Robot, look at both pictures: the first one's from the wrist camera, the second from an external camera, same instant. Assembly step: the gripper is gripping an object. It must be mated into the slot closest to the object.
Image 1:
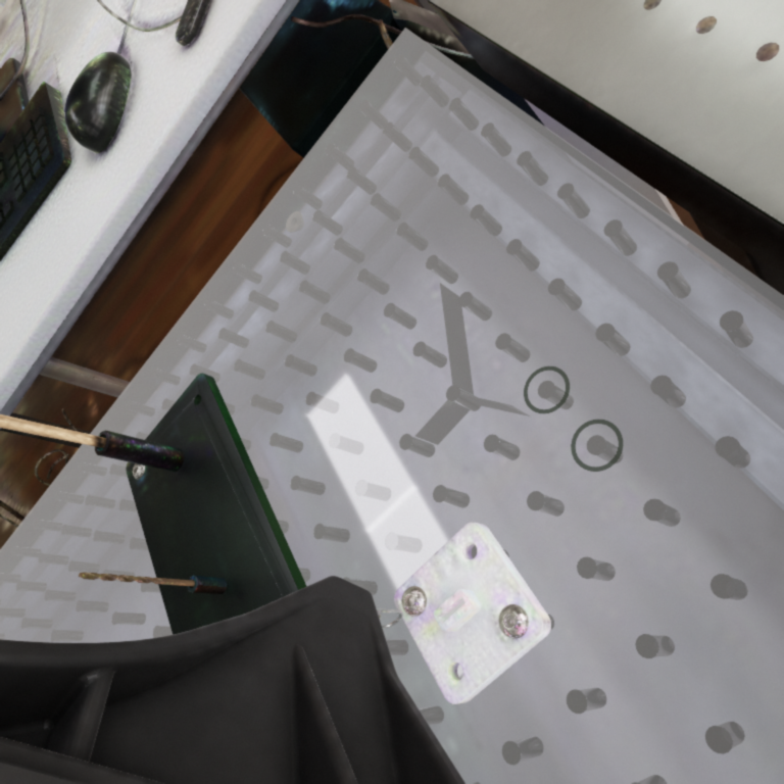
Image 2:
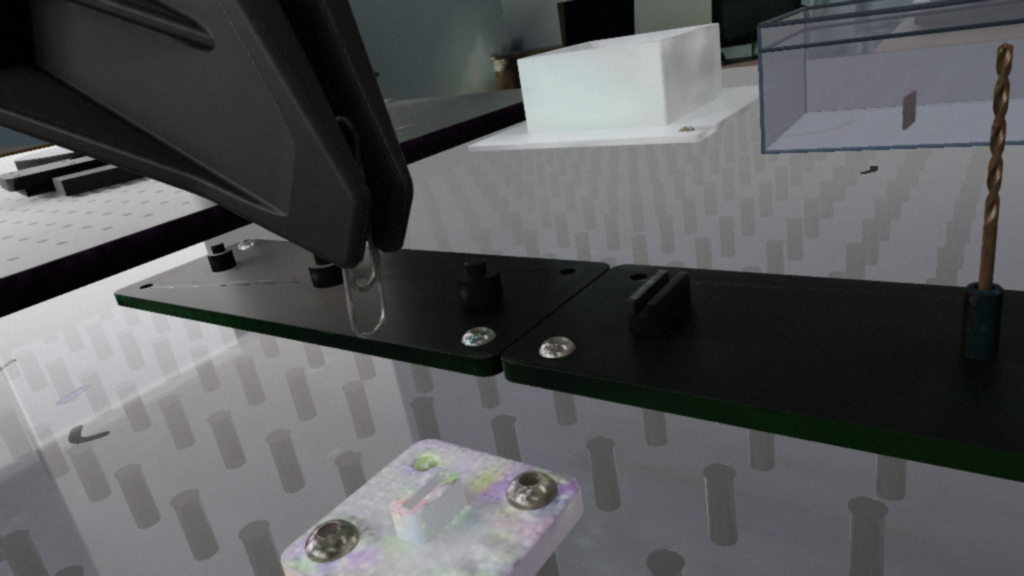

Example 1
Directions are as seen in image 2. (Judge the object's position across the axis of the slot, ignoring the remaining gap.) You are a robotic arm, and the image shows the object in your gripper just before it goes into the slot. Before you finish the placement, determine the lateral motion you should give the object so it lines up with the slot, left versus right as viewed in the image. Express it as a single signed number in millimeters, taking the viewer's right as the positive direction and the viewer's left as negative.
+2.4 mm
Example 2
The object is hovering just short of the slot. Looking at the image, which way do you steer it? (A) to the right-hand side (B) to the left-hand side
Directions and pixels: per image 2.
A
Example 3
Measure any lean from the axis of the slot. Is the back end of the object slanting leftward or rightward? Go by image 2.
It slants rightward.
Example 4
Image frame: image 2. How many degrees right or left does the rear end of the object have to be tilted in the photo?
6° left.
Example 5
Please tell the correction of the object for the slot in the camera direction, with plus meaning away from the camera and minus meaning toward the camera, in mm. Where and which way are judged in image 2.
-3.1 mm
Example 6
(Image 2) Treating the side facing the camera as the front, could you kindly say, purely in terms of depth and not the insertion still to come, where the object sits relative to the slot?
Behind it
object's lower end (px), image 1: (399, 619)
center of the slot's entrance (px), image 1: (451, 609)
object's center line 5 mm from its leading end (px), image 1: (386, 619)
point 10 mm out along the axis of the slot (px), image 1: (432, 608)
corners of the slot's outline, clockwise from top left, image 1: (438, 616), (460, 596), (464, 602), (442, 623)
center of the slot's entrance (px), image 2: (425, 489)
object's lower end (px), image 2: (372, 337)
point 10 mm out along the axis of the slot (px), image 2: (413, 440)
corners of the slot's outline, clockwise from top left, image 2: (401, 505), (438, 471), (448, 474), (411, 509)
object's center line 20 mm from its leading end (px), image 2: (354, 216)
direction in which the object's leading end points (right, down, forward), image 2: [0.07, 0.94, 0.33]
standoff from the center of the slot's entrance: 28.5 mm
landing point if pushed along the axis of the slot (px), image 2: (409, 483)
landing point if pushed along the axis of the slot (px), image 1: (457, 621)
